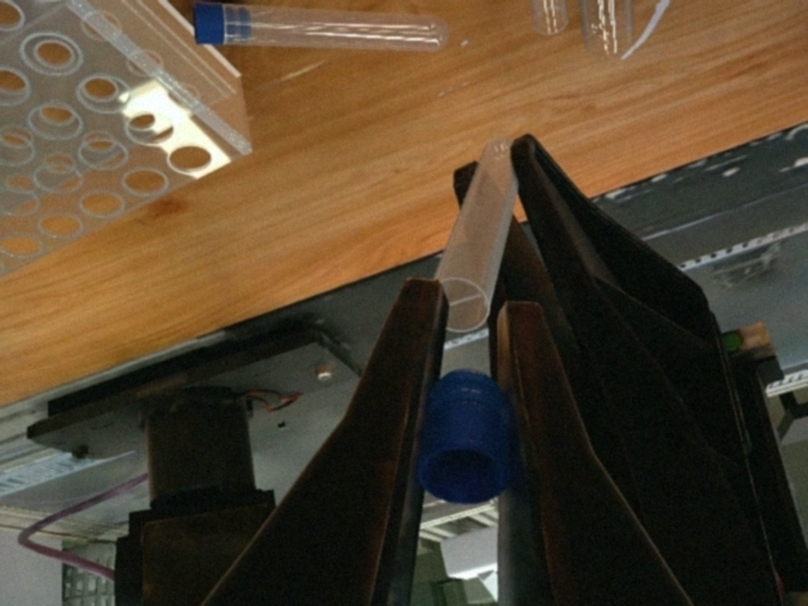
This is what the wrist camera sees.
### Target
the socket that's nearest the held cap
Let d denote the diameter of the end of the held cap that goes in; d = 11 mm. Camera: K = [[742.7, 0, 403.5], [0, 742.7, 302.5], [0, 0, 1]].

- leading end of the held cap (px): (467, 390)
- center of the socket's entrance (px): (457, 305)
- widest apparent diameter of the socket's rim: 61 px
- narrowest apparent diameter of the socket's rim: 49 px
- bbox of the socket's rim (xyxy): [427, 279, 487, 330]
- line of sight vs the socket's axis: 34.8 degrees
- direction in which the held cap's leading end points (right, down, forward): [0.10, -0.62, 0.78]
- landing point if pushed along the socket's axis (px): (489, 300)
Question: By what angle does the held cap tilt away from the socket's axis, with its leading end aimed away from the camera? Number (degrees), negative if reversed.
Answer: -3.5
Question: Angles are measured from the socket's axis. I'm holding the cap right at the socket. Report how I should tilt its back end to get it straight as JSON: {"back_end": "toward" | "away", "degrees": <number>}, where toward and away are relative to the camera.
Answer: {"back_end": "toward", "degrees": 3.5}
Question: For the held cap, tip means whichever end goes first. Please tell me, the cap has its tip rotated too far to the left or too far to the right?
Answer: Too far to the left.
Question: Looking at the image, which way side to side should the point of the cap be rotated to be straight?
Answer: Right
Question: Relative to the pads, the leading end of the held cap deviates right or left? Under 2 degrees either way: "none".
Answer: none
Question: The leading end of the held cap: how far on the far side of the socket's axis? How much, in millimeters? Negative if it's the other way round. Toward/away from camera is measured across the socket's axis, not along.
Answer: -3
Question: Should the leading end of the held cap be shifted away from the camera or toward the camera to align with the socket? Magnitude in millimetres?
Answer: away, 3 mm
